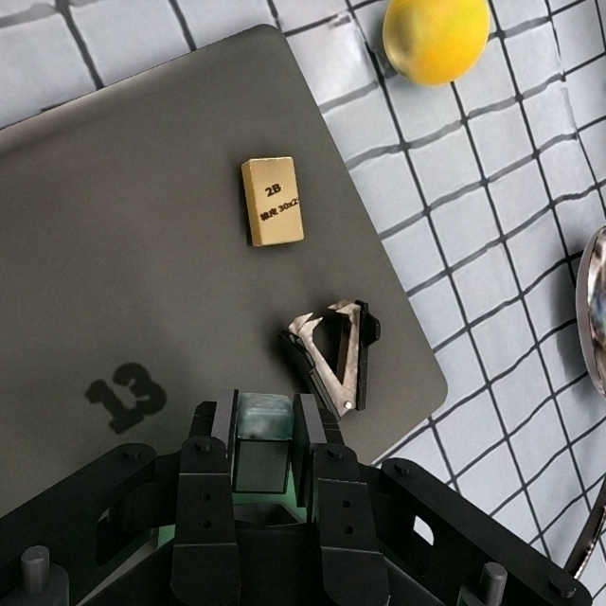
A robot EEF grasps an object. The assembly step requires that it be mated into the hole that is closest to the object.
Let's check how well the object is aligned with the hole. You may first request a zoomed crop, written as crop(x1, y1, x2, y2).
crop(160, 320, 390, 550)
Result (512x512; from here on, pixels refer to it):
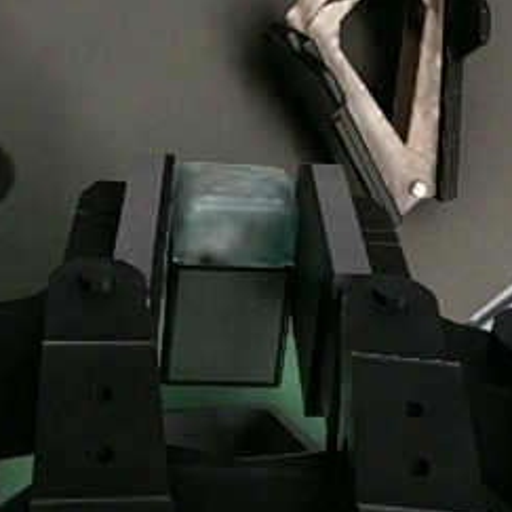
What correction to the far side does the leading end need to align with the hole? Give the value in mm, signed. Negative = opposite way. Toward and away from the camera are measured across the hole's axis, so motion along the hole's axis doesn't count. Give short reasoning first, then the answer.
Leading end at (217, 360), hole at (223, 433)
Gap along the axis ≈ 9.5 mm
Pushed straight in, it lands at (211, 417)
Its miss has a component of 14.8 px to the far side
Scale that way ≈ 2.34 px/mm
Offset = 14.8 / 2.34 = 6.3 mm
Answer: -6.3
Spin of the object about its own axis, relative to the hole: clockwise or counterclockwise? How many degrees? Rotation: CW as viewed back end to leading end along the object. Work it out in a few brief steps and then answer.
Across its leading end, its midline runs from (157, 358) to (276, 361)
Matched to the hole, that would run from (159, 367) to (272, 353)
So it's rolled about 15° clockwise
Answer: Clockwise, 15°
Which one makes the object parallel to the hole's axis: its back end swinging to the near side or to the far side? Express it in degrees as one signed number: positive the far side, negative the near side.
13
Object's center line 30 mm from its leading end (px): (235, 193)
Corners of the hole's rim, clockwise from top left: (140, 415), (264, 406), (310, 451), (176, 463)
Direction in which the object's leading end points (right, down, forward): [-0.12, 0.97, 0.23]
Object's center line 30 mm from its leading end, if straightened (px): (233, 179)
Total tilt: 13°
